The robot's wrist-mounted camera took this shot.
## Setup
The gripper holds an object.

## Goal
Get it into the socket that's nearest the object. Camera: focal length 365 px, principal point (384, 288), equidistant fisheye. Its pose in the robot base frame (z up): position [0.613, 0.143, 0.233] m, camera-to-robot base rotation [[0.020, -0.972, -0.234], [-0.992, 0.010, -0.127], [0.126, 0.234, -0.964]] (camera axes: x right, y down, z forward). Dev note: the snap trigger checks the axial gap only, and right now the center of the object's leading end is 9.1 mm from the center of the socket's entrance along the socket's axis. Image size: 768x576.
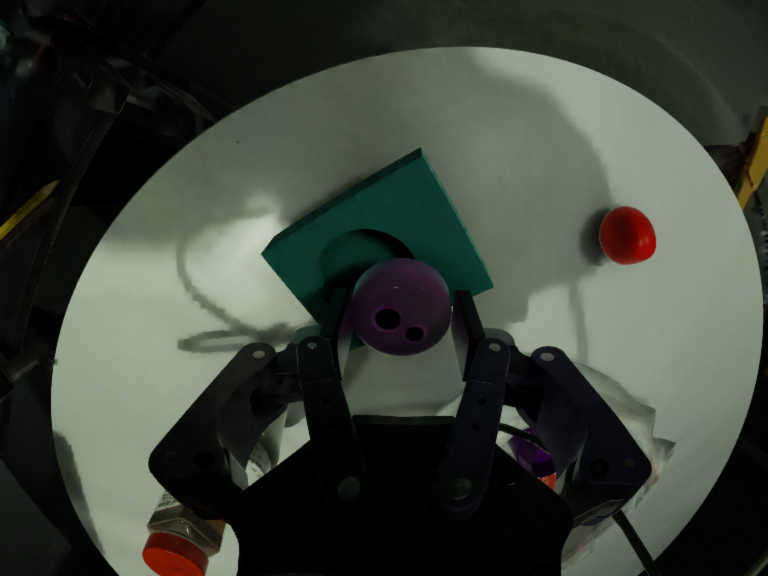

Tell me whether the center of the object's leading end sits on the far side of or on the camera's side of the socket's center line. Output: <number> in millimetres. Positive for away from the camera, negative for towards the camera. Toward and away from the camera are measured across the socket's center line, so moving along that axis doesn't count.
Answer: +4.3

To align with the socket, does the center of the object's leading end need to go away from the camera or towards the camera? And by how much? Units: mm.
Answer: 4.3 mm towards

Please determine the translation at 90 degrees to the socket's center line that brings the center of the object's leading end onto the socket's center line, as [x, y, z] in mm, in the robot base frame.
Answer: [5.7, 16.9, -1.2]

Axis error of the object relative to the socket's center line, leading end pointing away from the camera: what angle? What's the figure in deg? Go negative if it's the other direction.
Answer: +1.2

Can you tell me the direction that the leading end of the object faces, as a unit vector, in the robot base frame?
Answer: [0.30, -0.16, -0.94]

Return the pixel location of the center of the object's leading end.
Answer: (400, 300)

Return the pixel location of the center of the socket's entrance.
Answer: (366, 278)

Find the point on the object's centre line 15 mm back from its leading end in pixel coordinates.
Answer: (400, 319)

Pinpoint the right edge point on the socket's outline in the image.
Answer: (419, 284)

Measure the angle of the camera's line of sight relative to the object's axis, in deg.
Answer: 33.2

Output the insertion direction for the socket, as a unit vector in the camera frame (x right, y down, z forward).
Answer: [0.06, -0.53, 0.84]

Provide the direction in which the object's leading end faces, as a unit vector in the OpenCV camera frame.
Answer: [0.05, -0.52, 0.85]

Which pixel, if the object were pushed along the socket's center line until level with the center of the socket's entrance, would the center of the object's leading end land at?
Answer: (401, 290)

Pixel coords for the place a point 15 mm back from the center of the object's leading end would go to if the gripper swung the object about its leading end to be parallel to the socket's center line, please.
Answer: (399, 320)
